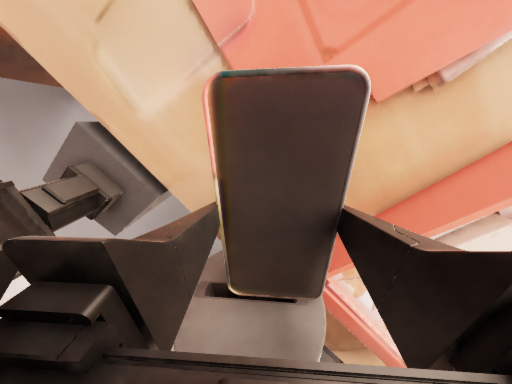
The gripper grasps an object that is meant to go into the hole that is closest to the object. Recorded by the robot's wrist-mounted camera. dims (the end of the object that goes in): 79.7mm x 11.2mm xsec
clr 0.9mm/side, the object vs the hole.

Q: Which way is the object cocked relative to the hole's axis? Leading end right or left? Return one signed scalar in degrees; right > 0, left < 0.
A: -1
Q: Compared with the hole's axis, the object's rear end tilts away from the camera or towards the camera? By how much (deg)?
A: 0 deg
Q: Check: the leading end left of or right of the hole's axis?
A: right
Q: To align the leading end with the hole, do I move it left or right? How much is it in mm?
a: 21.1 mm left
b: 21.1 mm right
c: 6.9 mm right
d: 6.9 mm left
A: a
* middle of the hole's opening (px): [250, 292]
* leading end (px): [273, 292]
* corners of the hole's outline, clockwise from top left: [208, 282], [295, 288], [297, 303], [203, 296]
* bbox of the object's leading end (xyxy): [235, 284, 314, 301]
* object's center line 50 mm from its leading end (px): [275, 249]
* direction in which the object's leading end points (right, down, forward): [0.02, 0.92, 0.40]
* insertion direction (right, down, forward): [0.03, 0.91, 0.41]
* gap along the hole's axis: 0.4 mm
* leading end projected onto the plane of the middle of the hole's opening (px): [273, 293]
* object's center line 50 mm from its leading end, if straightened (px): [274, 250]
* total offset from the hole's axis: 21.1 mm
